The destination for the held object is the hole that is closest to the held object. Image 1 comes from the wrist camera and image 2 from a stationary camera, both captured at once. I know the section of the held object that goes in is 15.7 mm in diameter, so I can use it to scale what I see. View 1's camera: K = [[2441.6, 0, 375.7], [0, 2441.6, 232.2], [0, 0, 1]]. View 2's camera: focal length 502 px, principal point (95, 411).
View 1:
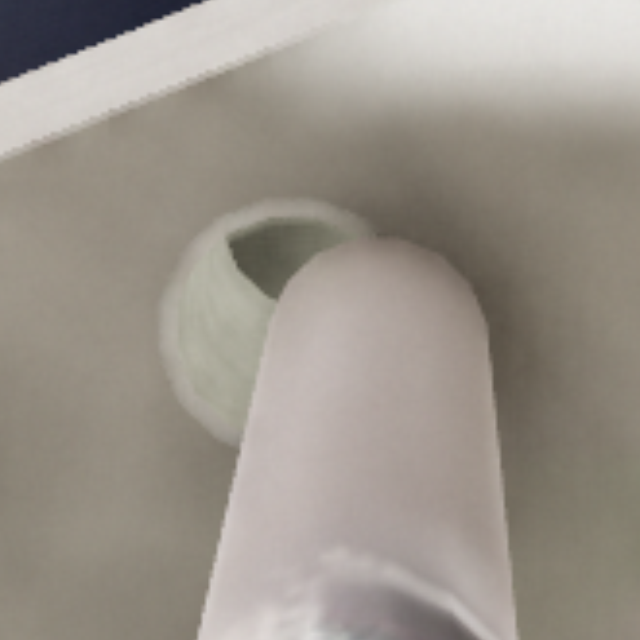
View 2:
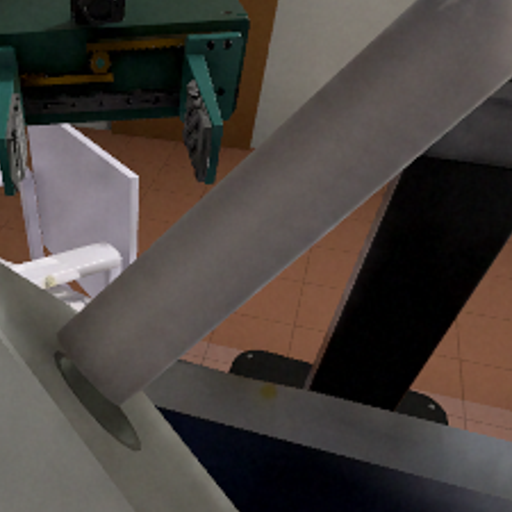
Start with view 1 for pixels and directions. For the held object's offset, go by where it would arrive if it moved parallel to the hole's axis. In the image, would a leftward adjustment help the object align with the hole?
Yes
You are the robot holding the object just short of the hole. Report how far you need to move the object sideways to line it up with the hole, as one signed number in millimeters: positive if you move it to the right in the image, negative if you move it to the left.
-6.3 mm
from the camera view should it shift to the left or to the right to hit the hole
to the left
